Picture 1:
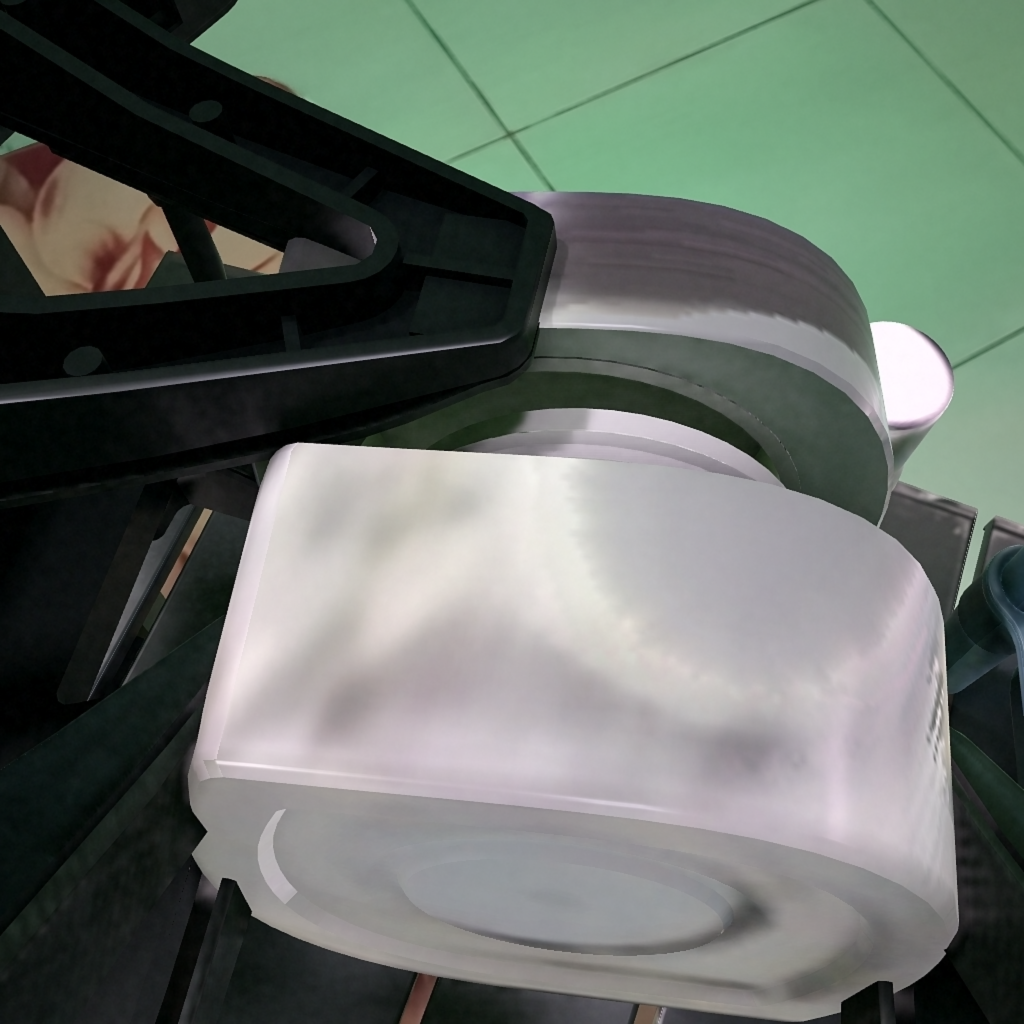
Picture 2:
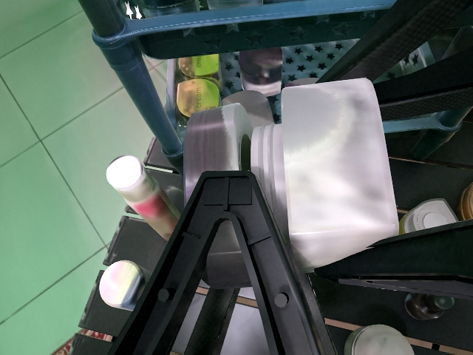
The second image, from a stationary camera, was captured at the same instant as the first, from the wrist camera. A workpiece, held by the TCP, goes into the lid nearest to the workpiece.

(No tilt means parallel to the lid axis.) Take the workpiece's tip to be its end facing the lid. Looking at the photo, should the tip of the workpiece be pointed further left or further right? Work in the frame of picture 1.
It should be pointed further left.
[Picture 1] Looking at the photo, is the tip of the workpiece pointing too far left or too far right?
It's pointing too far right.
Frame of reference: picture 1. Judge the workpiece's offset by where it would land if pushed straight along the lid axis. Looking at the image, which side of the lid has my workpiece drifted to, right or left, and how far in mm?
Right, 2.9 mm
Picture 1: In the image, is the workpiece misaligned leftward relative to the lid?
No
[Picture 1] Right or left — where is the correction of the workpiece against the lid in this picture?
Left
